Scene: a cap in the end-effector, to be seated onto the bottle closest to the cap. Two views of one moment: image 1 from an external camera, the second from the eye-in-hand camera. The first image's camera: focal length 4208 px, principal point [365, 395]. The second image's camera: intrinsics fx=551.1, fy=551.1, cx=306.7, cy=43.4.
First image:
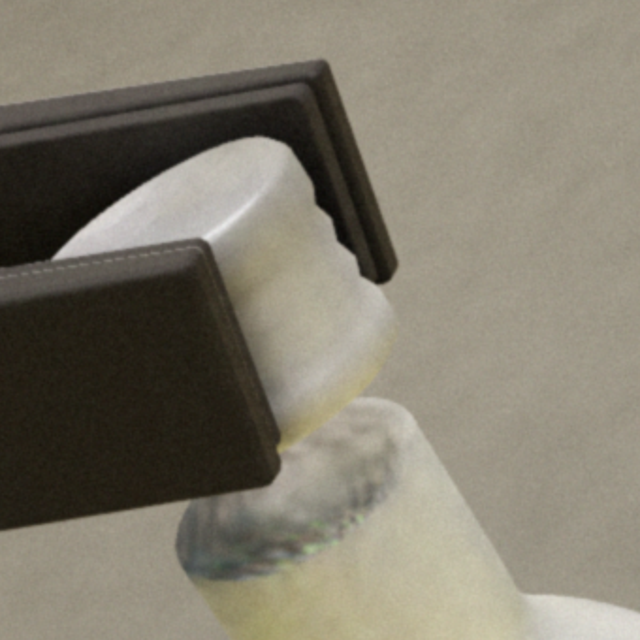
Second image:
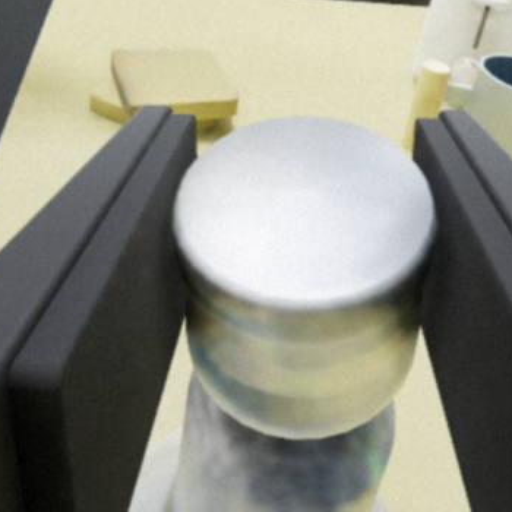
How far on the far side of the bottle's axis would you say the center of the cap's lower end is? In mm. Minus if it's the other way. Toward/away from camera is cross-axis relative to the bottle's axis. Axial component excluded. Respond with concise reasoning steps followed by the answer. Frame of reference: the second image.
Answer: The second image: lower end at [302, 319], bottle at [292, 395]
The first image: lower end at [277, 405], bottle at [296, 489]
Let g be the gap along the axis, d the offset away from the second image's camera, and s the offset to the right in the second image
s ≈ -1.0 mm
In the second image it looks 8.2 mm out along the axis: 0.59 g + 0.81 d + 0.01 s = 8.2
In the first image it looks 7.8 mm out along the axis: 0.87 g - 0.34 d - 0.36 s = 7.8
Solving: g = 9.7 mm, d = 3.0 mm
Final answer: 3.0

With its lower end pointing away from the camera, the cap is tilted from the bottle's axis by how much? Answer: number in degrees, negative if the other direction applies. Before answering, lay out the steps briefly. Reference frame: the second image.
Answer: Lower end at [302, 319]
20 mm back along its center line: [304, 204]
If it were straight, that would be at [331, 193]
The difference has a component of 14.7 px nearer to the camera
At about 5.49 px/mm, that's 14.7 / 5.49 = 2.7 mm
Its back end leans asin(2.7 / 20) = 8° that way, so its lower end points further from the camera
Final answer: 8

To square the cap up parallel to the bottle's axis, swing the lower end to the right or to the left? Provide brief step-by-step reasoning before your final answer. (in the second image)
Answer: Lower end at [302, 319]
20 mm back along its center line: [304, 204]
If it were straight, that would be at [331, 193]
The difference has a component of 22.7 px to the left
At about 8.87 px/mm, that's 22.7 / 8.87 = 2.6 mm
Its back end leans asin(2.6 / 20) = 7° that way, so its lower end points to the right
Final answer: left

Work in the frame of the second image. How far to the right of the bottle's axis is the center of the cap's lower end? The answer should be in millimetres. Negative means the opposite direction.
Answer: -1.0
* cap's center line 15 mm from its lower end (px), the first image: [195, 280]
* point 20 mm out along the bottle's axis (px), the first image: [197, 337]
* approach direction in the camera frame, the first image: [0.46, 0.74, 0.48]
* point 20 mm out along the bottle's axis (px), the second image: [320, 279]
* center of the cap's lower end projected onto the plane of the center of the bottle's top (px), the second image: [290, 372]
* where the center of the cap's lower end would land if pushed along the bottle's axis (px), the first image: [324, 479]

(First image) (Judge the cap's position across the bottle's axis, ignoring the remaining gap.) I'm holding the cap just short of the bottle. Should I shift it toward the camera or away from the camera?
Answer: I should shift it away from the camera.

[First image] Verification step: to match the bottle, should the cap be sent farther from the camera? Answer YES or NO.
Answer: YES
